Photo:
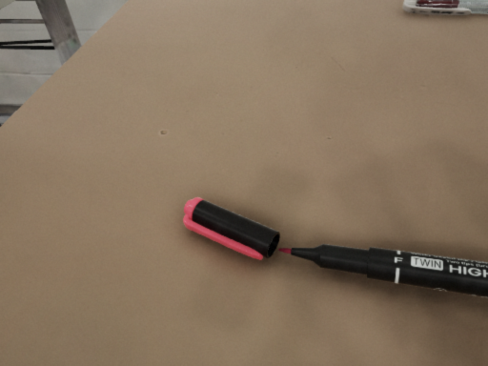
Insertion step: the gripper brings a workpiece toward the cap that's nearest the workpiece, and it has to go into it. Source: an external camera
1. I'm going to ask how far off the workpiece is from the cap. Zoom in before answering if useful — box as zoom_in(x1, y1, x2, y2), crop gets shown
zoom_in(240, 210, 360, 330)
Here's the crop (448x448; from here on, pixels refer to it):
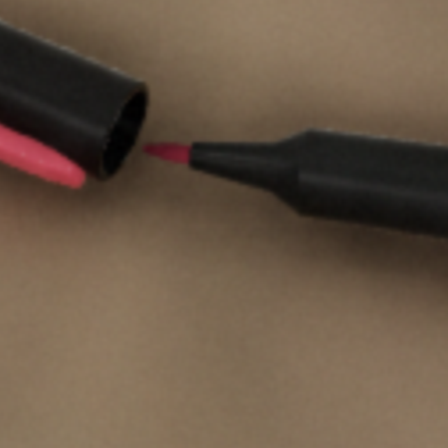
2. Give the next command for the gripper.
Swing the workpiece's tail end 16° toward the bottom of the picture, pivoting on its leading end. Shift the workpiece 2.0 mm nearer to the camera. Then push it straight in.
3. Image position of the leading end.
(142, 148)
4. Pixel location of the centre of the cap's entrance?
(124, 132)
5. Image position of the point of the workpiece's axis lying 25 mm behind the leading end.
(406, 186)
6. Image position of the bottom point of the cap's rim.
(106, 174)
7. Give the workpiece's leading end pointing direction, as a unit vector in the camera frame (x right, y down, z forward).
[-0.93, -0.08, 0.36]
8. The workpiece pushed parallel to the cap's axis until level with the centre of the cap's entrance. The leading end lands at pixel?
(127, 141)
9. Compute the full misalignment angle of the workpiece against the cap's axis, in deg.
16°
